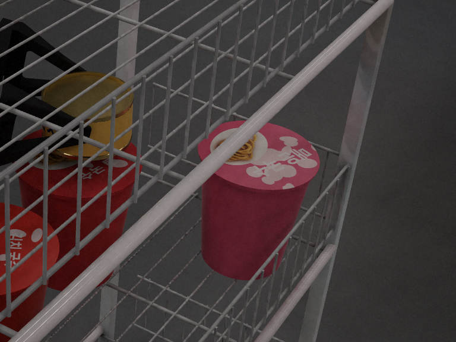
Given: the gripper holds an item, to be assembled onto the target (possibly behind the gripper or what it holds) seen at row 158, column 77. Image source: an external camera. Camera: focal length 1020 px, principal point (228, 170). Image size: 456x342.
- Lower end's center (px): (87, 135)
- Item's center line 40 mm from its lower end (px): (87, 94)
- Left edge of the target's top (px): (11, 155)
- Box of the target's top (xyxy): [11, 123, 142, 197]
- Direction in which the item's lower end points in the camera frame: [-0.09, 0.81, 0.57]
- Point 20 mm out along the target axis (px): (78, 138)
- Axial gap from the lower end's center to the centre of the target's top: 0.024 m
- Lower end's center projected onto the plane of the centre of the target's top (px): (86, 159)
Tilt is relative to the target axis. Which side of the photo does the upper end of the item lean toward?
The left.
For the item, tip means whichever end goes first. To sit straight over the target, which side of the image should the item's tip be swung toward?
Left
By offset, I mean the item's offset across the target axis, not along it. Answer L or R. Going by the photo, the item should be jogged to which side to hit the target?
L
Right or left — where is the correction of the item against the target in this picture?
Left
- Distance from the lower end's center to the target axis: 0.007 m
